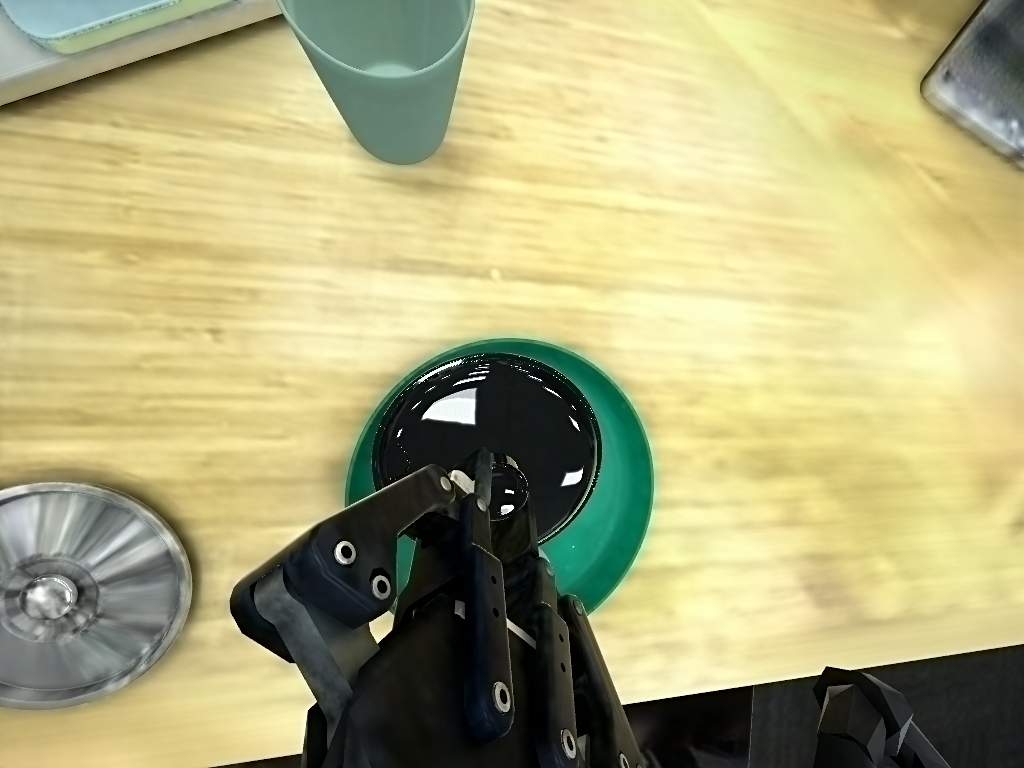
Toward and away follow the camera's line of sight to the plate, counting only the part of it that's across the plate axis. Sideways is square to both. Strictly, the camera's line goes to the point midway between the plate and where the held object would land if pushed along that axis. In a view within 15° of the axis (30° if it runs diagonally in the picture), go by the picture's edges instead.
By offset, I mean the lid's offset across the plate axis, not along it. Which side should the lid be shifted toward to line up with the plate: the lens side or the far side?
the far side

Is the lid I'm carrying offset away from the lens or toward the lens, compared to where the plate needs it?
It's offset toward the lens.

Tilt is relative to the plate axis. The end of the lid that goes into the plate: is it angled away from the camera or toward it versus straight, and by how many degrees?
Toward the camera, 11°

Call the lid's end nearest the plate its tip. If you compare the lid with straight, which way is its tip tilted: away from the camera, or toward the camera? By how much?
Toward the camera, 11 degrees

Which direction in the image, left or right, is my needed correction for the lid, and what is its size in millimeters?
Right, 1.2 mm

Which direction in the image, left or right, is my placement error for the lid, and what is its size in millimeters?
Left, 1.2 mm

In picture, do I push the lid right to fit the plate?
Yes

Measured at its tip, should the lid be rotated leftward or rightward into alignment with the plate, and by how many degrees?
Leftward, 9°

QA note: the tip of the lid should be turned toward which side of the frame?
Left

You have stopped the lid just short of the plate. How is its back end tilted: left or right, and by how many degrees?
Left, 9°
